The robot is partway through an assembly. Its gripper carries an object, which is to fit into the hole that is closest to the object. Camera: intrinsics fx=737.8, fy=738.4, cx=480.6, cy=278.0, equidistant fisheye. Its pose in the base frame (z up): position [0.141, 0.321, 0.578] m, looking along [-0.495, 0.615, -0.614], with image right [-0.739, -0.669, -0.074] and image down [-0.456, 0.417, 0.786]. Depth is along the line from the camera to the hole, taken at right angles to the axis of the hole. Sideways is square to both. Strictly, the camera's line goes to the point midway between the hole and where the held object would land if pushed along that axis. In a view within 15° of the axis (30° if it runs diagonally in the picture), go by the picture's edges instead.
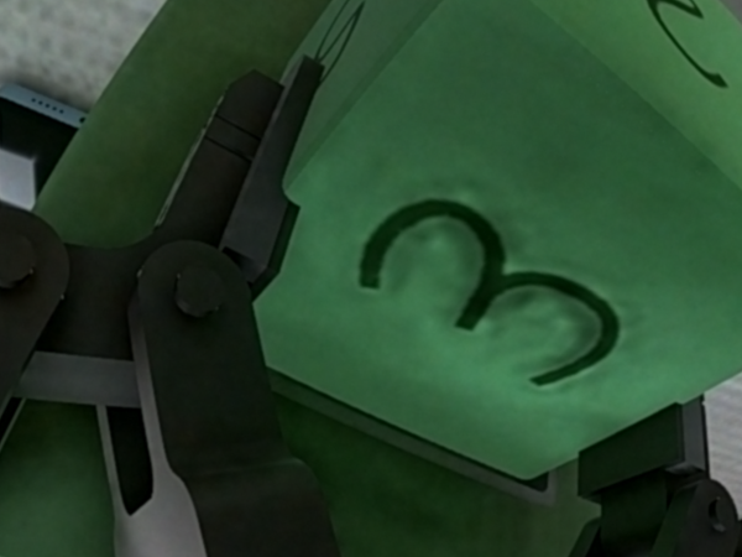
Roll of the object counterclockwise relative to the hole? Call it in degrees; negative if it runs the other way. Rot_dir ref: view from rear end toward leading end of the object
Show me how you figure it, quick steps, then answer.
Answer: Across its leading end, its midline runs from (240, 175) to (527, 339)
Matched to the hole, that would run from (240, 175) to (527, 339)
So it's rolled about 0°
Final answer: 0

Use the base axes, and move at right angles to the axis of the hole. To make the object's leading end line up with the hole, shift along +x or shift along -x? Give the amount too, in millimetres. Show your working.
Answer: Move toward the bottom of the picture ≈ 6.3 mm, along [-0.82, 0.00, 0.57]
Move to the far side ≈ 8.7 mm, along [-0.57, 0.00, -0.82]
x: 6.3 × -0.82 + 8.7 × -0.57 = -10.1 mm
Final answer: 10.1 mm -x

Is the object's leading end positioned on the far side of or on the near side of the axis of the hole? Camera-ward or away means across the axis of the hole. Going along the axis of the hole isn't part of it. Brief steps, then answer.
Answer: Leading end at (396, 265), hole at (429, 280)
Gap along the axis ≈ 2.8 mm
Pushed straight in, it lands at (388, 271)
Its miss has a component of 29.4 px to the near side
Scale that way ≈ 3.36 px/mm
Offset = 29.4 / 3.36 = 8.8 mm
Final answer: near side

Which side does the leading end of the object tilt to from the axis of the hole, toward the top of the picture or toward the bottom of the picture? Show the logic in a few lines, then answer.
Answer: Leading end at (396, 265)
50 mm back along its center line: (586, 114)
If it were straight, that would be at (591, 127)
The difference has a component of 14.2 px toward the top of the picture
At about 6.43 px/mm, that's 14.2 / 6.43 = 2.2 mm
Its rear end leans asin(2.2 / 50) = 3° that way, so its leading end points toward the bottom of the picture
Final answer: down

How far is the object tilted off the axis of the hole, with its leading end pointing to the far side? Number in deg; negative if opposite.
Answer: -1

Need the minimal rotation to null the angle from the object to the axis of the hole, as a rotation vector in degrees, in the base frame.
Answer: [-3, 0, -1]

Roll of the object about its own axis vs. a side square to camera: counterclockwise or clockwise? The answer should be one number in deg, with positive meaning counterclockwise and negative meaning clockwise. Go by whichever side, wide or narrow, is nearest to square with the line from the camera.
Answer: 30

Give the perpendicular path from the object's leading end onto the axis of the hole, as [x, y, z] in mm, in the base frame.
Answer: [-10.1, 0.0, -3.6]

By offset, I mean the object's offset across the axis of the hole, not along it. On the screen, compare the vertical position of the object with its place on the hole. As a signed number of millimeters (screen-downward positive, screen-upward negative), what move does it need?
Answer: +6.3 mm

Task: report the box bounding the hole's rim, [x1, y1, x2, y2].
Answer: [227, 77, 554, 495]

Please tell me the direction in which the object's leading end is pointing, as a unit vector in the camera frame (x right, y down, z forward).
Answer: [-0.66, 0.46, 0.60]

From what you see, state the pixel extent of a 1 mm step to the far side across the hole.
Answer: 3.2
